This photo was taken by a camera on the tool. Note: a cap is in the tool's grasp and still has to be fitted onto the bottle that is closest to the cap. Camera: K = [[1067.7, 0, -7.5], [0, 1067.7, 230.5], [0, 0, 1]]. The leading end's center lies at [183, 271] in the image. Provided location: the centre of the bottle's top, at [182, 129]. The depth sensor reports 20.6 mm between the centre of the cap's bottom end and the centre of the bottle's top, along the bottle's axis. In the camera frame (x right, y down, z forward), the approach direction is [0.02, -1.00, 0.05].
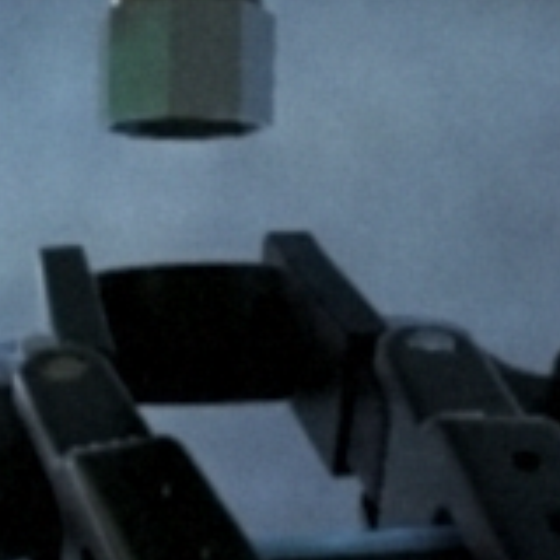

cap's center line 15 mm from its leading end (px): [188, 370]
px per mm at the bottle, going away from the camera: 1.0
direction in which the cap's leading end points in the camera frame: [-0.03, -0.99, 0.13]
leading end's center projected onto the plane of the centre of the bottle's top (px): [184, 137]
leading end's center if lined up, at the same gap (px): [181, 270]
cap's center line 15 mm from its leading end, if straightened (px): [182, 370]
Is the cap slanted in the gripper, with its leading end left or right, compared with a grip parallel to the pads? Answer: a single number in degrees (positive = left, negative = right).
-1
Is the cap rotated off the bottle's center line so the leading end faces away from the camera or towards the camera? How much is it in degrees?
4° away
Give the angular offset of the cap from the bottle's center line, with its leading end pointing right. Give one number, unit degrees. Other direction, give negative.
-4
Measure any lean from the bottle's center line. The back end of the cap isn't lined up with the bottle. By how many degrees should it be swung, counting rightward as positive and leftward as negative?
-4°
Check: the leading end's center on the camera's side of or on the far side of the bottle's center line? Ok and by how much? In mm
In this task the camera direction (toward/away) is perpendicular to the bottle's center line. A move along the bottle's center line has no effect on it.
Unclear from this view: probably between 5.0 mm to the far side and 19.0 mm to the far side. I'd look again from closer, or from another side.
